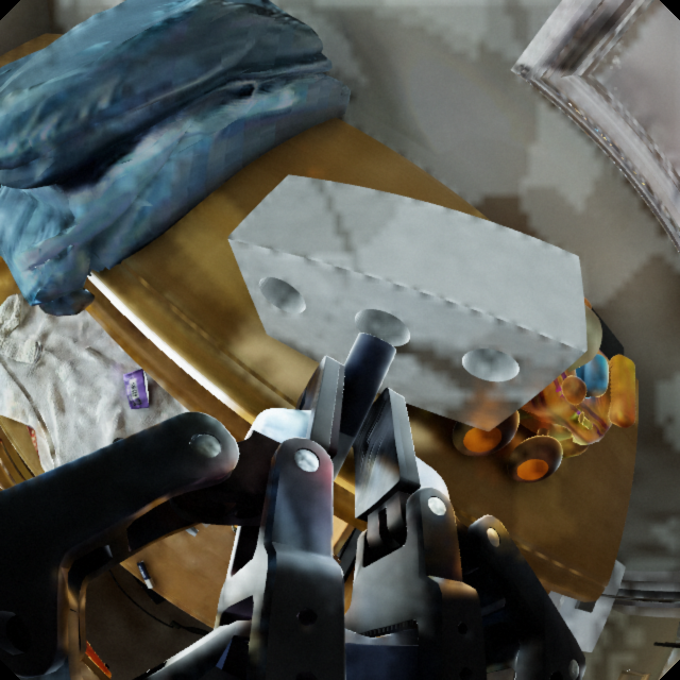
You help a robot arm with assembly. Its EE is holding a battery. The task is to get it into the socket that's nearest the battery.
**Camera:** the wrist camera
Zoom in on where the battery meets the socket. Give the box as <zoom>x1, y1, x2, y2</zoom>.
<zoom>300, 270, 490, 460</zoom>
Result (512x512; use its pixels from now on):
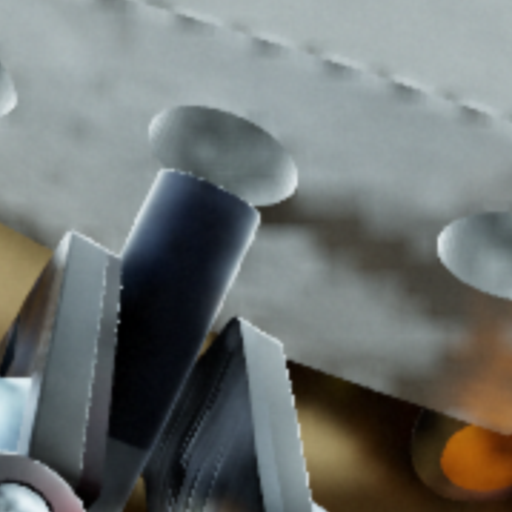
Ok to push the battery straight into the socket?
No. Tilt the battery's rear end 19° towards the camera, pivoting on its leading end. Move the battery 2.3 mm towards the camera. Then slide it straight in.
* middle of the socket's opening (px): [221, 158]
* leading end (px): [211, 192]
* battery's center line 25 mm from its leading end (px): [126, 373]
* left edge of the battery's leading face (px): [160, 169]
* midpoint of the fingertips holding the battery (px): [140, 345]
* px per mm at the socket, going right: 7.9
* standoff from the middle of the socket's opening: 3.8 mm
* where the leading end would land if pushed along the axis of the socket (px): [221, 168]
